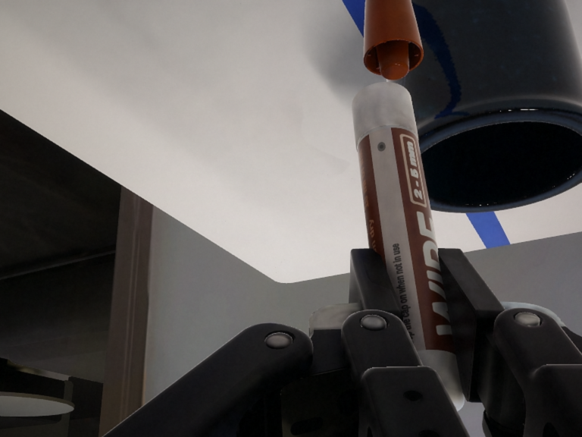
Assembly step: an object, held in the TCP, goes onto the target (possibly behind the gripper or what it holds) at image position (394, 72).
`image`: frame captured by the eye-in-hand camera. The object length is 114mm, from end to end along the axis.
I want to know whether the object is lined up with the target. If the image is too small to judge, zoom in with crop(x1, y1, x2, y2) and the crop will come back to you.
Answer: crop(270, 10, 440, 180)
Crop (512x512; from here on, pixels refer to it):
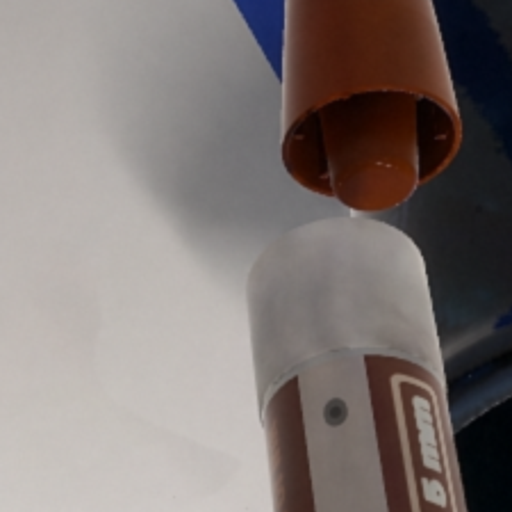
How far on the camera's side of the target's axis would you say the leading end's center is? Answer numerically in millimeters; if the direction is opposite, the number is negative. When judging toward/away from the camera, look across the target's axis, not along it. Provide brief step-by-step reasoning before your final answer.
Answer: Leading end at [333, 279], target at [375, 189]
Gap along the axis ≈ 12.0 mm
Pushed straight on, it lands at [325, 180]
Its miss has a component of 15.9 px closer to the camera
Scale that way ≈ 5.92 px/mm
Offset = 15.9 / 5.92 = 2.7 mm
Answer: 2.7
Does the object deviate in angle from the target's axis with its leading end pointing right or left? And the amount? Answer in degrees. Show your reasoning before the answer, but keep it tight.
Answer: Leading end at [333, 279]
20 mm back along its center line: [357, 438]
If it were straight, that would be at [349, 455]
The difference has a component of 9.9 px right
At about 10.66 px/mm, that's 9.9 / 10.66 = 0.9 mm
Its tail end leans asin(0.9 / 20) = 3° that way, so its leading end points left
Answer: Left, 3°
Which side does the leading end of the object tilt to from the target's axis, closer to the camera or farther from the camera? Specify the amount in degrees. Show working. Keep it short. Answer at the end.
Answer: Leading end at [333, 279]
20 mm back along its center line: [357, 438]
If it were straight, that would be at [349, 455]
The difference has a component of 14.2 px closer to the camera
At about 5.14 px/mm, that's 14.2 / 5.14 = 2.8 mm
Its tail end leans asin(2.8 / 20) = 8° that way, so its leading end points farther from the camera
Answer: Farther, 8°
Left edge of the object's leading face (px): [244, 293]
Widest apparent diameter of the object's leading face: 181 px
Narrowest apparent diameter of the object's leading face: 120 px
